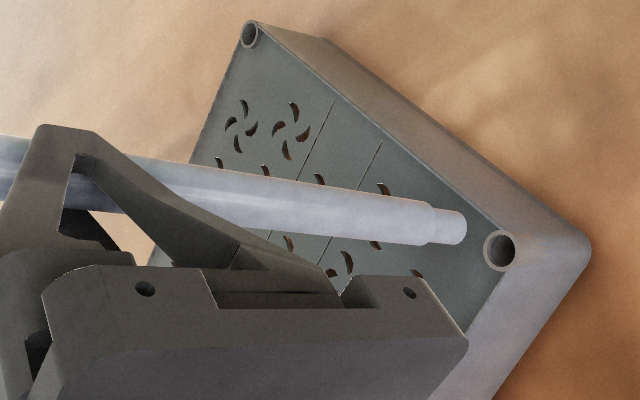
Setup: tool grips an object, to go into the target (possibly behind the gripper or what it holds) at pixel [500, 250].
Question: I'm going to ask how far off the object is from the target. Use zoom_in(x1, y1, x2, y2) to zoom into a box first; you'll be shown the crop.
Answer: zoom_in(320, 130, 540, 350)
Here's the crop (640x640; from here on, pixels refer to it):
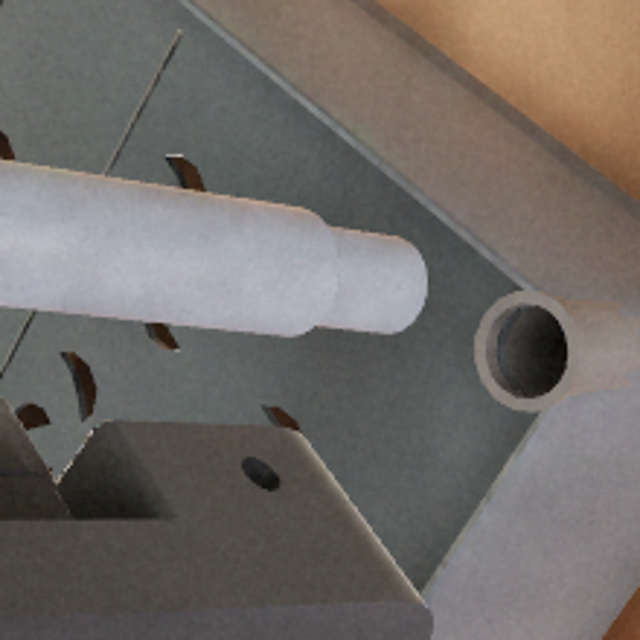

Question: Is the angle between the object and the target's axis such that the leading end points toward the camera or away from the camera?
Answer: Toward

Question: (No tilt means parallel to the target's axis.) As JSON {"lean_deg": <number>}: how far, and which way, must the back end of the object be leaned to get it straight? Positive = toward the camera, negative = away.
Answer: {"lean_deg": 6}

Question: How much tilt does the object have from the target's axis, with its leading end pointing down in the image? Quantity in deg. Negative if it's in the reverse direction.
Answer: 4

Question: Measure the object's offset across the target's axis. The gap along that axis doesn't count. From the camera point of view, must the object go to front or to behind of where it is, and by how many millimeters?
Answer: To front, 1.7 mm

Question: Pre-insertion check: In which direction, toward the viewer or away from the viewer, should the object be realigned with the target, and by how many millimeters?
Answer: Toward the viewer, 1.7 mm
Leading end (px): (389, 285)
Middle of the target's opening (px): (526, 350)
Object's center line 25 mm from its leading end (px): (250, 266)
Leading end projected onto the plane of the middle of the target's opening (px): (514, 288)
